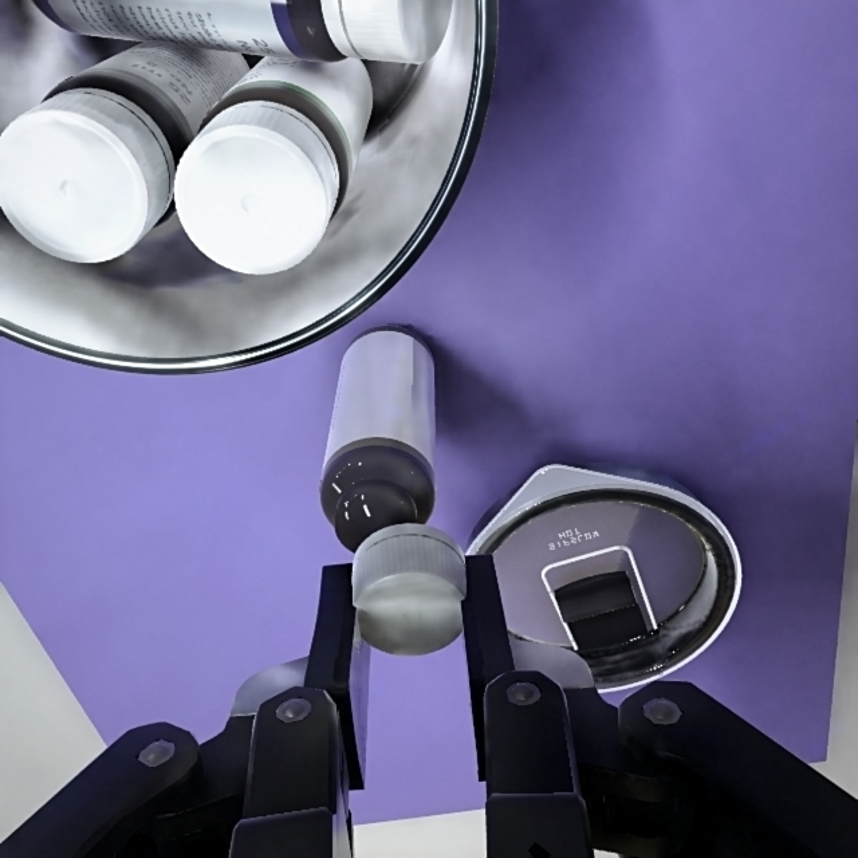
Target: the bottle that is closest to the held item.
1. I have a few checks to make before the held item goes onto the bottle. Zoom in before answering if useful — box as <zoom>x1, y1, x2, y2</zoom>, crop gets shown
<zoom>290, 440, 560, 710</zoom>
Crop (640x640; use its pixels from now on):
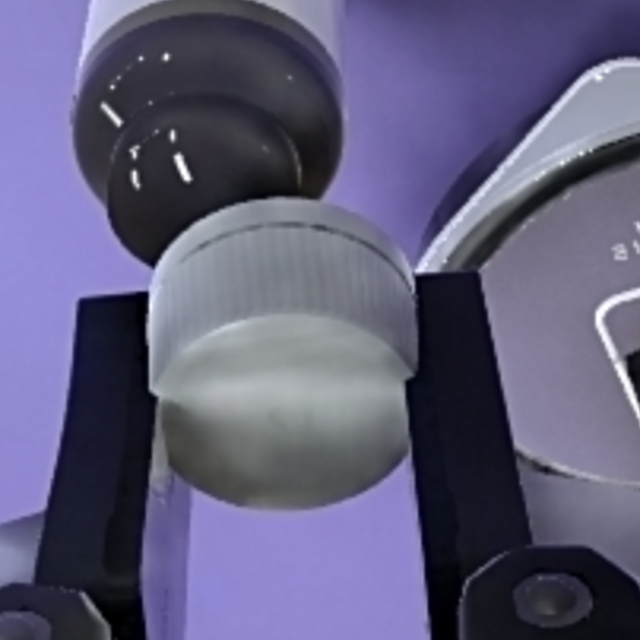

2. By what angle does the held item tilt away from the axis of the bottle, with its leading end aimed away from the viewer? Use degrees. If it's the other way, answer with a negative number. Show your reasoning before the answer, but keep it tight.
Leading end at (282, 298)
10 mm back along its center line: (285, 386)
If it were straight, that would be at (280, 386)
The difference has a component of 0.2 px toward the viewer
At about 9.51 px/mm, that's 0.2 / 9.51 = 0.0 mm
Its back end leans asin(0.0 / 10) = 0° that way
Answer: 0

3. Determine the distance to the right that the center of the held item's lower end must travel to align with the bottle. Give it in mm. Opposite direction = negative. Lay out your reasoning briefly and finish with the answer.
Leading end at (282, 298), bottle at (203, 207)
Gap along the axis ≈ 6.9 mm
Pushed straight on, it lands at (283, 243)
Its miss has a component of 82.1 px to the right
Scale that way ≈ 11.97 px/mm
Offset = 82.1 / 11.97 = 6.9 mm
Answer: -6.9

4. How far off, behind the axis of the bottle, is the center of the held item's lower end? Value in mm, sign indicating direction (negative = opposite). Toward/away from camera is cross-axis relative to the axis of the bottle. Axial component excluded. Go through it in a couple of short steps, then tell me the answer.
Leading end at (282, 298), bottle at (203, 207)
Gap along the axis ≈ 6.9 mm
Pushed straight on, it lands at (283, 243)
Its miss has a component of 31.9 px away from the viewer
Scale that way ≈ 9.27 px/mm
Offset = 31.9 / 9.27 = 3.4 mm
Answer: 3.4
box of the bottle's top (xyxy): [106, 131, 298, 280]
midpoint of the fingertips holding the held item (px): (292, 383)
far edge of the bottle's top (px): (200, 281)
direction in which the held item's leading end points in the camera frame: [-0.04, -0.54, 0.84]
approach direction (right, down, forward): [-0.01, -0.54, 0.84]
